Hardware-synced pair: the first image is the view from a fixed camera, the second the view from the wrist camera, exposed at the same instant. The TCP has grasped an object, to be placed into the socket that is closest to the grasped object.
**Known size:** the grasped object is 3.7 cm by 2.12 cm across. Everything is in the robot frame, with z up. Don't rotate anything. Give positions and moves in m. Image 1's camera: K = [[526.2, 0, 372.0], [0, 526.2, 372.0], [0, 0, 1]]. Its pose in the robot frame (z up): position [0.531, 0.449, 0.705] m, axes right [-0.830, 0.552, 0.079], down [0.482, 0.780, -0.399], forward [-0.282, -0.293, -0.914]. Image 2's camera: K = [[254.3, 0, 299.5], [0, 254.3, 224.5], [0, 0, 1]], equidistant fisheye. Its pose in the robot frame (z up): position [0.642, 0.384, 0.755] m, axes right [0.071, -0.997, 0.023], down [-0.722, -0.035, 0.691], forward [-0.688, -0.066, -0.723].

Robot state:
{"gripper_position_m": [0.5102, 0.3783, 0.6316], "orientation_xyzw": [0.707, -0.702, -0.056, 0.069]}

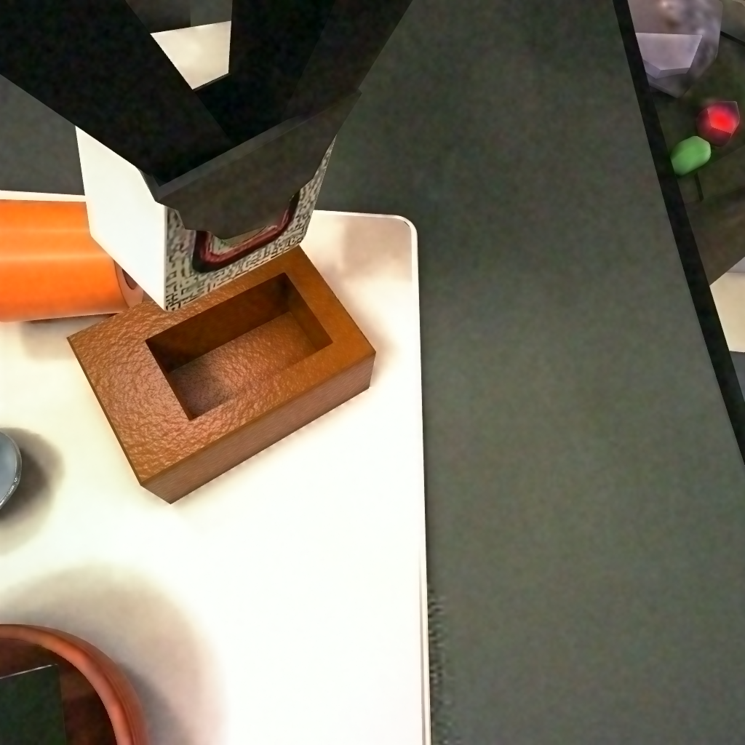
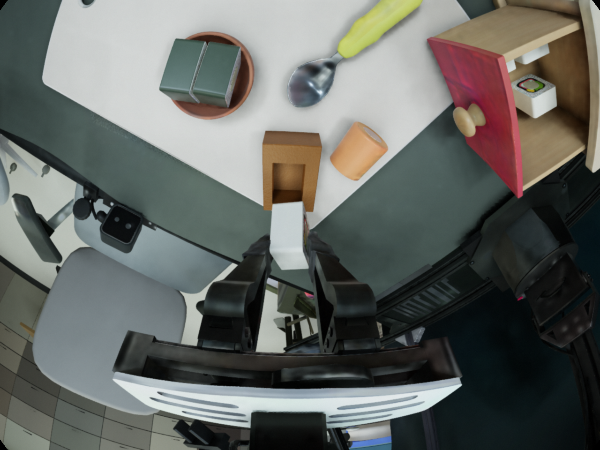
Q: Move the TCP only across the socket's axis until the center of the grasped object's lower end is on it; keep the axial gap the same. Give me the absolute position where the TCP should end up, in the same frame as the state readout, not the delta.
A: [0.5107, 0.3821, 0.6316]
